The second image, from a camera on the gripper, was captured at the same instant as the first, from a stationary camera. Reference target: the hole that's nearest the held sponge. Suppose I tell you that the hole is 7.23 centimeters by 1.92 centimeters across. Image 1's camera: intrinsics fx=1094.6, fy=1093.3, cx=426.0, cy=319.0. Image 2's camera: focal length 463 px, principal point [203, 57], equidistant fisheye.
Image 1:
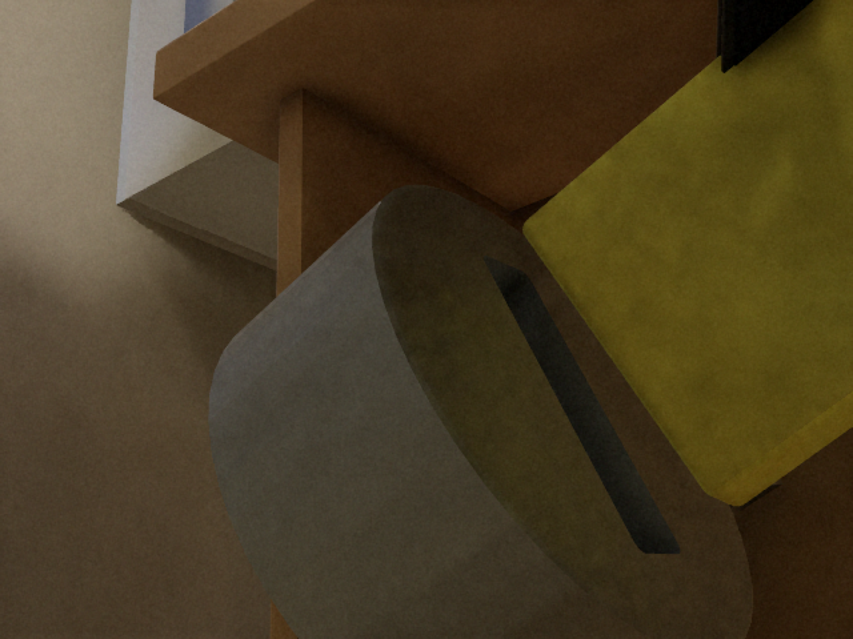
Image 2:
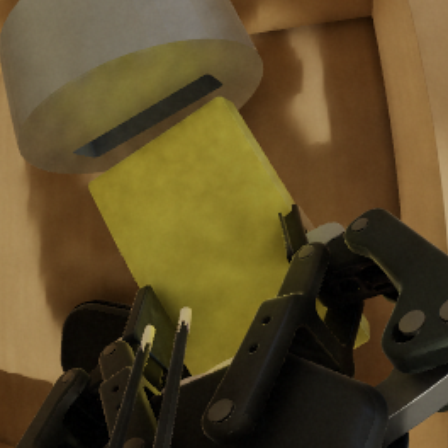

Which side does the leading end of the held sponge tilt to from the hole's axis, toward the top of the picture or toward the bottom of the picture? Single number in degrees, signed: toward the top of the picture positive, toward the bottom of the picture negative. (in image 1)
-1.5
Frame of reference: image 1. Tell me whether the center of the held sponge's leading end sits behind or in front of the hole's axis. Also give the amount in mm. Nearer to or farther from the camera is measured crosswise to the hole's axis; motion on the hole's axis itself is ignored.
behind, 1 mm
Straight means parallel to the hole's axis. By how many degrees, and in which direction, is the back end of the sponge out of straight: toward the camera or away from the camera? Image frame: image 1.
8.8°, away from the camera
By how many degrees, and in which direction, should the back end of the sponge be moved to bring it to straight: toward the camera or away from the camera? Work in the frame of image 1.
8.8°, toward the camera
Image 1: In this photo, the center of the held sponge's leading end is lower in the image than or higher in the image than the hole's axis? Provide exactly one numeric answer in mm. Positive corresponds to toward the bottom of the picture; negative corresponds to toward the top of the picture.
-1
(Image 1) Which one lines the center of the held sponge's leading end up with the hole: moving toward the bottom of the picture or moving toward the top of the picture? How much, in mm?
down, 1 mm
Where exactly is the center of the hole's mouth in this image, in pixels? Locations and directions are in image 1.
[576, 397]
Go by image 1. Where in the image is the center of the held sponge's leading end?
[619, 361]
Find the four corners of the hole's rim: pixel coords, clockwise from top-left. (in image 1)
[478, 252], [526, 272], [684, 555], [639, 552]
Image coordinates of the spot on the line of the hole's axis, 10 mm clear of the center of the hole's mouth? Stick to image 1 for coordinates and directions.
[614, 368]
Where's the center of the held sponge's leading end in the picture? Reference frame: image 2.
[156, 142]
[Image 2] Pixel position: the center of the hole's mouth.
[145, 120]
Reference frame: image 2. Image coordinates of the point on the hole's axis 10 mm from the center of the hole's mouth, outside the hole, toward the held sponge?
[153, 140]
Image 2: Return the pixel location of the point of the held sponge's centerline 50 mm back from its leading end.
[215, 246]
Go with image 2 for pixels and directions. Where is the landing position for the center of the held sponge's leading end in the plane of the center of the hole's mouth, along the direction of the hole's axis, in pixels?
[147, 119]
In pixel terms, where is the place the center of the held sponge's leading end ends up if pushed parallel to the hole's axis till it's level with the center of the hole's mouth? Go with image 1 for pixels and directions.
[576, 394]
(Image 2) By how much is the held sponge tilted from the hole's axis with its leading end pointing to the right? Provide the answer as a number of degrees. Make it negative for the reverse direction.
-7.4
